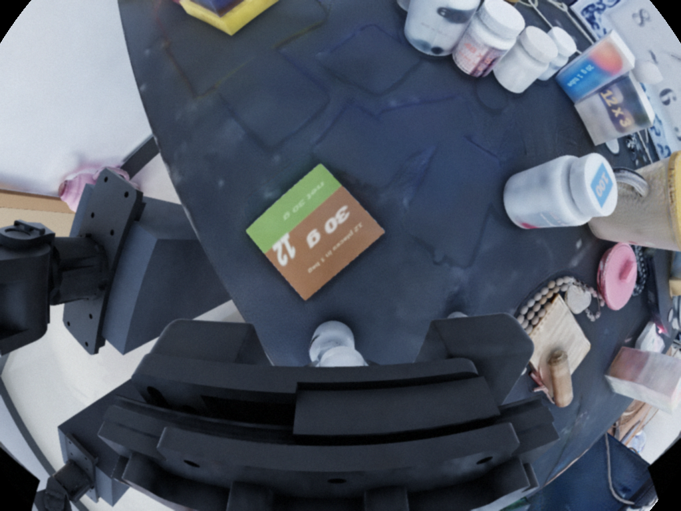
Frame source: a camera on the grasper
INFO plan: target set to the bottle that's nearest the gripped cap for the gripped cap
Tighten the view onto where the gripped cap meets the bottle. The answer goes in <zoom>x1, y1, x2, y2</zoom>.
<zoom>300, 300, 400, 400</zoom>
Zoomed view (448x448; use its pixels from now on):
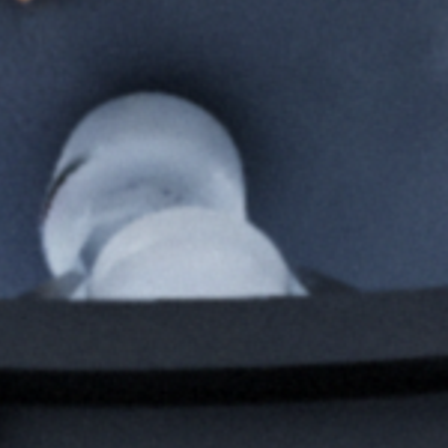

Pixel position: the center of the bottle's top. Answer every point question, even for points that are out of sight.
[138, 272]

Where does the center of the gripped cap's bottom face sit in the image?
[189, 295]

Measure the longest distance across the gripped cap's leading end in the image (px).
201

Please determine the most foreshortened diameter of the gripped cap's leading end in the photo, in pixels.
177

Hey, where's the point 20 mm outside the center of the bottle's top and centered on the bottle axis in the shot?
[131, 334]

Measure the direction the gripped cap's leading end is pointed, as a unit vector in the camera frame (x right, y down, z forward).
[0.00, -0.05, 1.00]

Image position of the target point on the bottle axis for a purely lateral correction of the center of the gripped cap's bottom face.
[133, 312]

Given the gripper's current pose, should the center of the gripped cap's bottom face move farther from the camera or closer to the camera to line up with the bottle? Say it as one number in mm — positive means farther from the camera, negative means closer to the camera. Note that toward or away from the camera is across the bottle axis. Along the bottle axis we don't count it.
3.0

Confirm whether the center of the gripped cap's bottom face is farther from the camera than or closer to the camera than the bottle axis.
Closer
